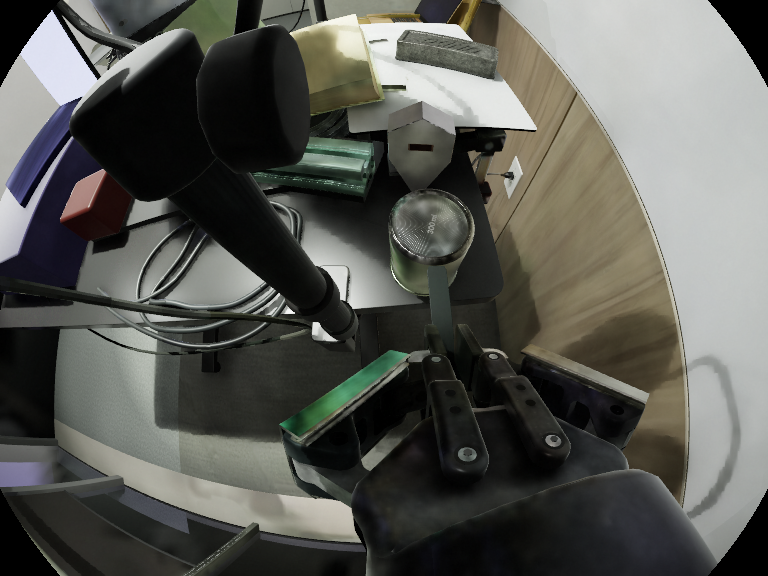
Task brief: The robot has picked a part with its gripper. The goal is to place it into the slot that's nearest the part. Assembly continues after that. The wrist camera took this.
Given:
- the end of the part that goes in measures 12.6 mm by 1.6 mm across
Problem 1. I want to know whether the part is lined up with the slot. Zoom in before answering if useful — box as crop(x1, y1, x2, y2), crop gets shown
crop(290, 110, 540, 360)
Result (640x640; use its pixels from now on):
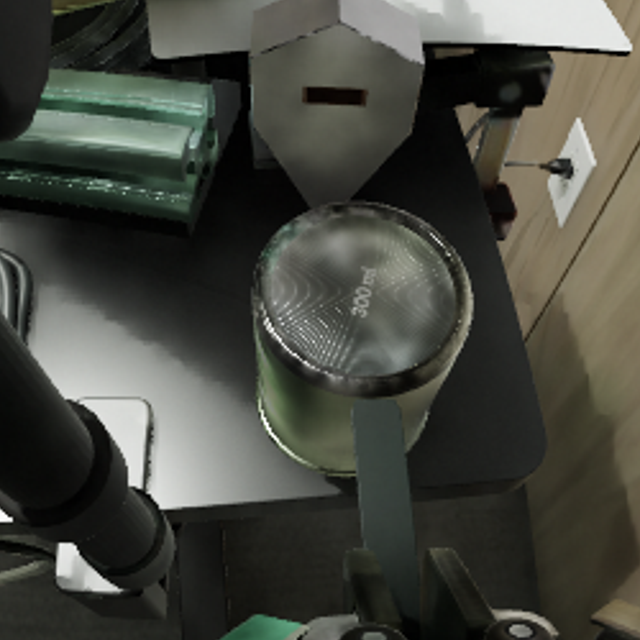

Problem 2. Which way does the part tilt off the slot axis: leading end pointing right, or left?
Left

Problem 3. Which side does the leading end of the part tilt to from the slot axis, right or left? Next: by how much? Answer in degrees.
5° left

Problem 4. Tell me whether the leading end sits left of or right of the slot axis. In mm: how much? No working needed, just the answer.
10 mm right

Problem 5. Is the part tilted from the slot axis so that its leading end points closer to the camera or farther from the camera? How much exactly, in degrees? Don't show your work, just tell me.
2° closer

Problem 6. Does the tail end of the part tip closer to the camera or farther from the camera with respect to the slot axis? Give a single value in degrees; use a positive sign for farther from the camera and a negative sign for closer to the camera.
2

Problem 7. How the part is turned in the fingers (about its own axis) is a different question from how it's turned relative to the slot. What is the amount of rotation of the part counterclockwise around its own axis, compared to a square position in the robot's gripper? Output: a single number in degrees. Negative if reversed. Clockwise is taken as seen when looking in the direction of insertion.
-1

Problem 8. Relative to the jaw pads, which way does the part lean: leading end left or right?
Left

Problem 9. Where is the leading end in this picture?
[374, 399]

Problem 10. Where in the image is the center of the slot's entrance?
[334, 96]

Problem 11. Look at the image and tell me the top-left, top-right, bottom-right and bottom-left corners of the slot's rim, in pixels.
[306, 87], [363, 89], [362, 105], [306, 102]

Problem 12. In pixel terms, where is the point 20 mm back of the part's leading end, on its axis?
[382, 477]

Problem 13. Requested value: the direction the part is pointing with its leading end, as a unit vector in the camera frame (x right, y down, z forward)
[-0.03, -0.95, 0.31]

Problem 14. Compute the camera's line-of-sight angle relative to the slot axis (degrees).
43

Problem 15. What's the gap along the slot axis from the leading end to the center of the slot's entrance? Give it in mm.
107 mm

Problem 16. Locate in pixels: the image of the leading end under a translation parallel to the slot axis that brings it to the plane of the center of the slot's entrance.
[364, 96]

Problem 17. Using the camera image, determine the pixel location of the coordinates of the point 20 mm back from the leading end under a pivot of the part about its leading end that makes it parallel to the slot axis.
[375, 476]

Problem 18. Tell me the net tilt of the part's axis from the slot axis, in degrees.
5
